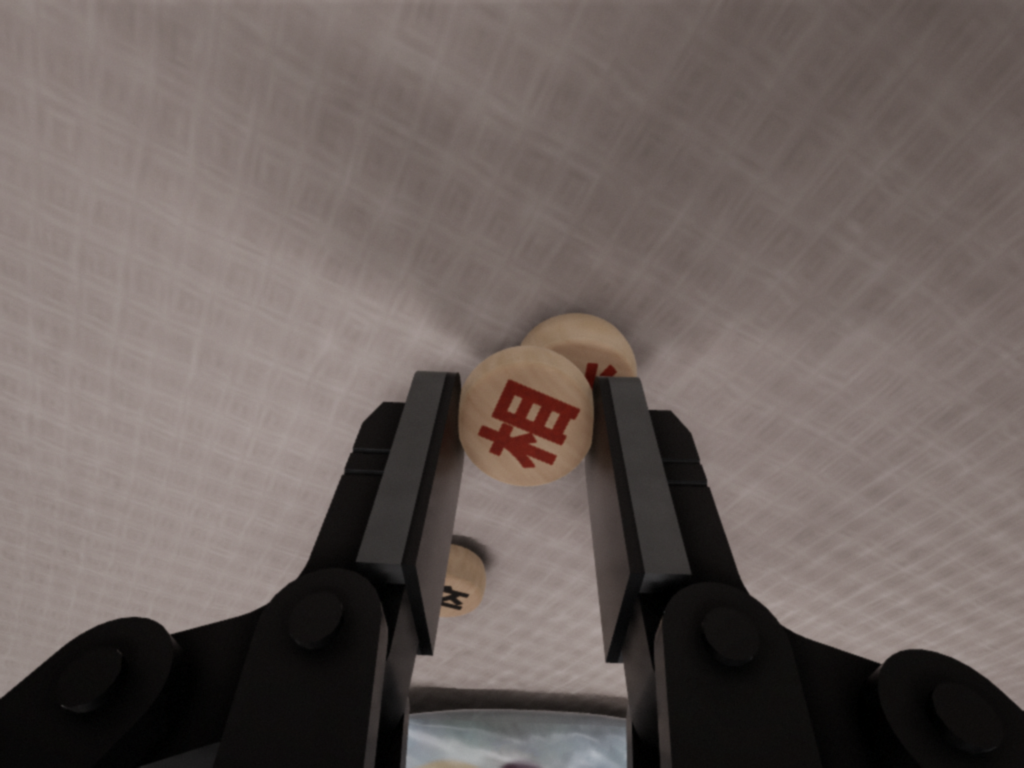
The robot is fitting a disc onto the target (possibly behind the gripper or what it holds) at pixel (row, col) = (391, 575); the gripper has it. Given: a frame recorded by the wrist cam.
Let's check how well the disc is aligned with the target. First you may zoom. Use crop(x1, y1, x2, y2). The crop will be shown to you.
crop(390, 210, 730, 550)
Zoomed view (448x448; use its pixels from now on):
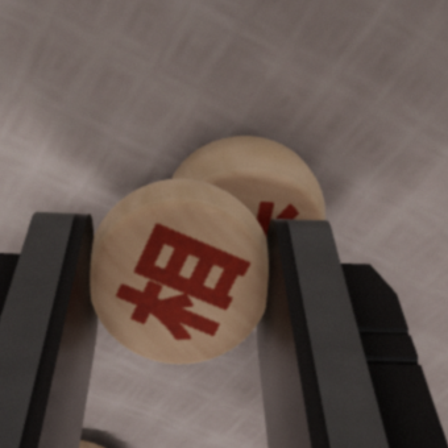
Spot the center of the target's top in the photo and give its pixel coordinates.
(245, 238)
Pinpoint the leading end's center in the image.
(179, 255)
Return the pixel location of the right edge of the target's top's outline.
(325, 234)
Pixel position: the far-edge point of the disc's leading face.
(185, 329)
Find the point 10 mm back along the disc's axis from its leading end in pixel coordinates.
(179, 285)
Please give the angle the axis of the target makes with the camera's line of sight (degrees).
39 degrees
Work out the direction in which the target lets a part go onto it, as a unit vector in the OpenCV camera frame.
[0.03, -0.61, 0.79]
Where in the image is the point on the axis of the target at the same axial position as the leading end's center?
(247, 259)
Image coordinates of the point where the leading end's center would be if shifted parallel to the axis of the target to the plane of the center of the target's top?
(179, 235)
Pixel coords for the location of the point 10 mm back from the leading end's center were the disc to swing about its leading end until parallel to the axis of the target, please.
(179, 305)
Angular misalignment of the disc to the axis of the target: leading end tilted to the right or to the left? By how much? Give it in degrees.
Left, 1 degree
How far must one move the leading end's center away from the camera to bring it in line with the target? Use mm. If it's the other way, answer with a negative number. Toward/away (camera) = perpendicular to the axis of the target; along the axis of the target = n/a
1
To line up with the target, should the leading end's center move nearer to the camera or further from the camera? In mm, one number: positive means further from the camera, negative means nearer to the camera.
1
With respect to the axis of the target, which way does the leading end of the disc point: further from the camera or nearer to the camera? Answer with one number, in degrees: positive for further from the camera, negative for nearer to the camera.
18
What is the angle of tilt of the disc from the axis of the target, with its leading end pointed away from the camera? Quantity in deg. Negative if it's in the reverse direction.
18
